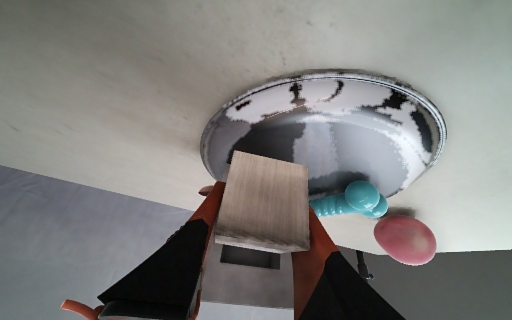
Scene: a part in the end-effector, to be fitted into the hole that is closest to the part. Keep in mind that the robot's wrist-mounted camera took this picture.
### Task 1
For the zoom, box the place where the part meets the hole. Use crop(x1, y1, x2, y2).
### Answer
crop(170, 150, 320, 300)
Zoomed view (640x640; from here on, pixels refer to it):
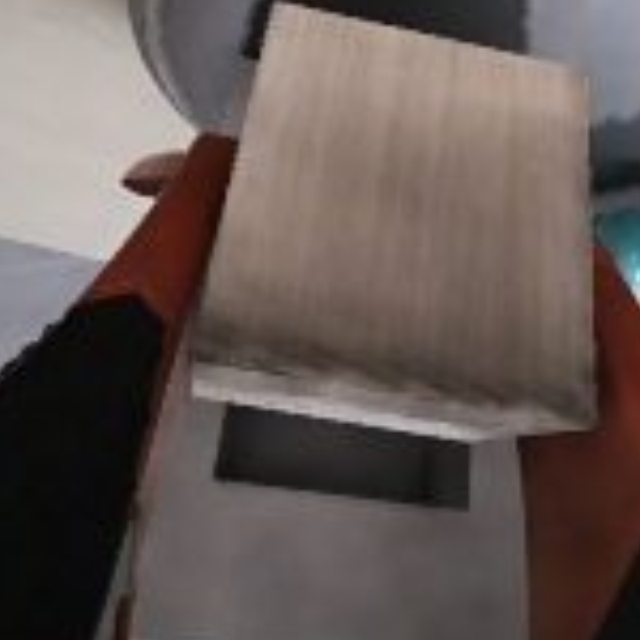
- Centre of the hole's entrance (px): (358, 353)
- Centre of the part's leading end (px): (353, 273)
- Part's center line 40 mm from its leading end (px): (404, 208)
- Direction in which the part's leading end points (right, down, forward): [-0.19, 0.49, 0.85]
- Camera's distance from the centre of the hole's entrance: 17.0 cm
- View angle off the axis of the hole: 16.4 degrees
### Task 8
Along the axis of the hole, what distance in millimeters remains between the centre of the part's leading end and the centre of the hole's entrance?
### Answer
Hard to tell from this far: about 25 to 43 mm. A closer look would help.
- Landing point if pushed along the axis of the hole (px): (323, 308)
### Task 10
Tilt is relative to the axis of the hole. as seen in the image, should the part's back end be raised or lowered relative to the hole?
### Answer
it should be raised.
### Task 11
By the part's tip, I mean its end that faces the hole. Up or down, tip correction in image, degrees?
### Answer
Down 2.4°
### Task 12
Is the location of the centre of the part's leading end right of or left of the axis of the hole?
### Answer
Left
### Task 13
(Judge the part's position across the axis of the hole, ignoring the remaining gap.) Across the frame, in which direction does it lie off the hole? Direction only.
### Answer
left
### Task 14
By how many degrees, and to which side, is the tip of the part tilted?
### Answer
2.7° to the right
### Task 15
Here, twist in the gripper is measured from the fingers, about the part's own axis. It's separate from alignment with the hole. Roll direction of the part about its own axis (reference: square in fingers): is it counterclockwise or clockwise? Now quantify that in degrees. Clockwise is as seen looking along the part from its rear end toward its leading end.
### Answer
Clockwise, 0.9 degrees
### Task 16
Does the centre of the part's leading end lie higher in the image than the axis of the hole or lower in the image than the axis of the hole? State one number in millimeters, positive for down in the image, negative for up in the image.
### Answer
-8.9
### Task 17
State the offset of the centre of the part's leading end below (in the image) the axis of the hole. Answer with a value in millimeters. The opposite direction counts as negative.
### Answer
-8.9
